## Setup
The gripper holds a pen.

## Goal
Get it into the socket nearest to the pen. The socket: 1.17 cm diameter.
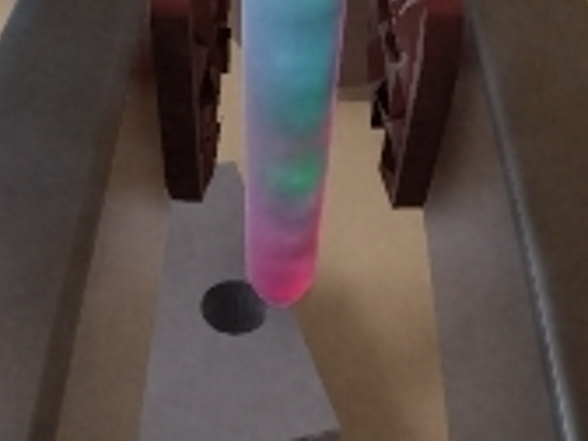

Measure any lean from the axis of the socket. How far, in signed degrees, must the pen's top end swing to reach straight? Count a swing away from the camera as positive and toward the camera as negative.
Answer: +9°
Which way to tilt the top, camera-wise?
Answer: Away from the camera.
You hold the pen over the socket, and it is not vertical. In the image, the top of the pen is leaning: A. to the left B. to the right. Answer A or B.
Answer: A
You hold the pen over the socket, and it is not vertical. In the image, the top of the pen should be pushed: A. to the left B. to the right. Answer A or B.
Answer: B
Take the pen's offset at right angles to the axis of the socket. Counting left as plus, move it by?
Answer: 7.1 mm
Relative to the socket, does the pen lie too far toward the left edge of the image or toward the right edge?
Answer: It lies too far toward the right edge.
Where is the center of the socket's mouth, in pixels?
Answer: (234, 307)
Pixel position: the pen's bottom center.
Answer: (280, 285)
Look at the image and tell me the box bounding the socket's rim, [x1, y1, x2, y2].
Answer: [200, 280, 268, 334]
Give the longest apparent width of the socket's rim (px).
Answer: 68
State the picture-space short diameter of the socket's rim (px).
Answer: 54
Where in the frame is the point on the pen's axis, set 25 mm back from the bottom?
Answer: (283, 213)
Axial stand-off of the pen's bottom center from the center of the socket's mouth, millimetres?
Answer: 8.4 mm
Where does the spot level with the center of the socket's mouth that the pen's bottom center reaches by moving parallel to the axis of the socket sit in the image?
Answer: (275, 310)
